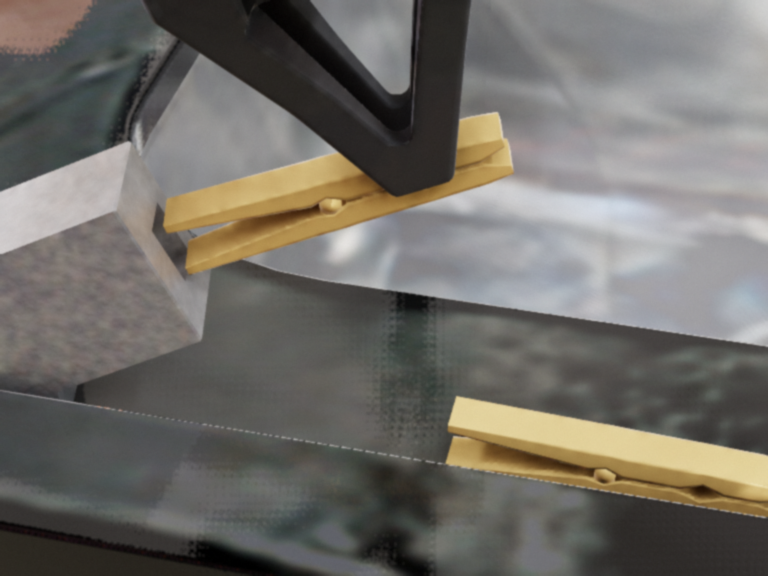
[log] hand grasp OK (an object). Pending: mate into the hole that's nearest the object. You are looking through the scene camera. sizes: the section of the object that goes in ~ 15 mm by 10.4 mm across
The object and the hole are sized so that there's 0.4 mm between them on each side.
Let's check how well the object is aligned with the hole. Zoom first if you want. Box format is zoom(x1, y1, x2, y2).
zoom(40, 80, 390, 430)
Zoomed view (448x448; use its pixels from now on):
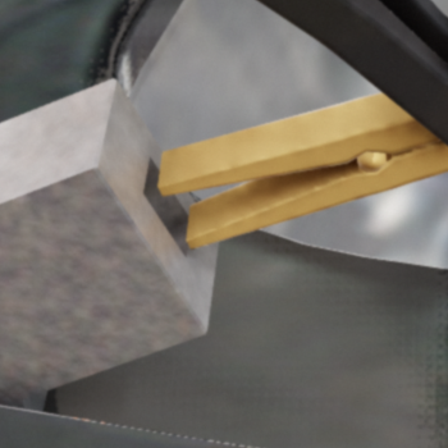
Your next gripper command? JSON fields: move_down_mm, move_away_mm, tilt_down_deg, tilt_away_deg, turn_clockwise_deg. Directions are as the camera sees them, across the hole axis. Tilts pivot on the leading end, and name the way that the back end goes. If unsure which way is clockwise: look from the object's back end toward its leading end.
{"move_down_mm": 0.6, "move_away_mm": -0.3, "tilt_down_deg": -4, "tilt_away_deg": -4, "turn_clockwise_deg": 1}
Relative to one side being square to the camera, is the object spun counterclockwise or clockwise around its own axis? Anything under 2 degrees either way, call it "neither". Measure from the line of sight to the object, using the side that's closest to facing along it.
counterclockwise
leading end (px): (176, 200)
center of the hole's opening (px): (168, 207)
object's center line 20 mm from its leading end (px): (280, 170)
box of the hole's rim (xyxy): [143, 156, 192, 258]
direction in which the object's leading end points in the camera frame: [-0.95, 0.26, 0.18]
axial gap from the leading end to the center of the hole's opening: 2 mm
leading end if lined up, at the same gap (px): (177, 204)
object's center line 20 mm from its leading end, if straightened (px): (276, 163)
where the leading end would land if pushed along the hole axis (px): (167, 204)
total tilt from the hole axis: 6 degrees
